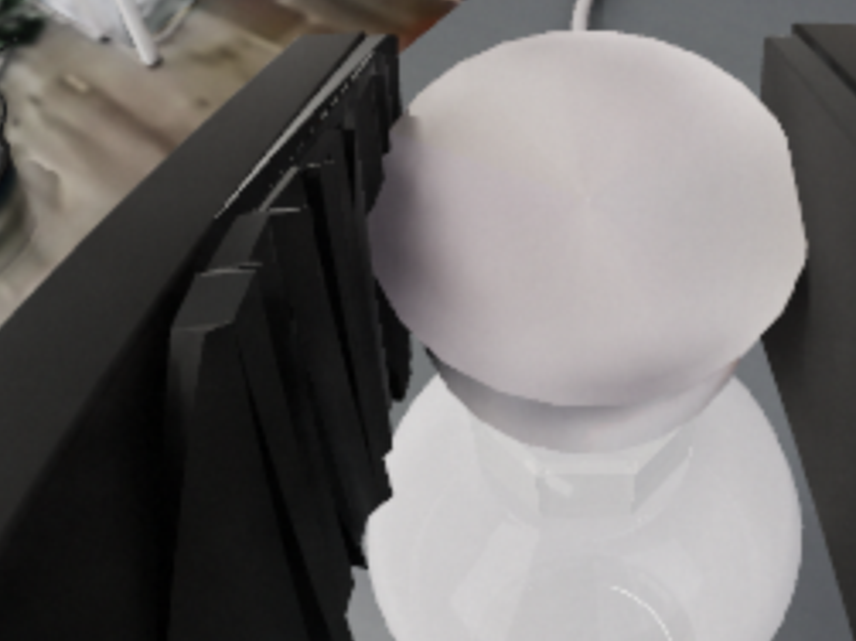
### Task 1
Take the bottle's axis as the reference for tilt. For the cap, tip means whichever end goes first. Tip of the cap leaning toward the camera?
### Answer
No
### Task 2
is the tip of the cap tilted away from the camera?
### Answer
yes
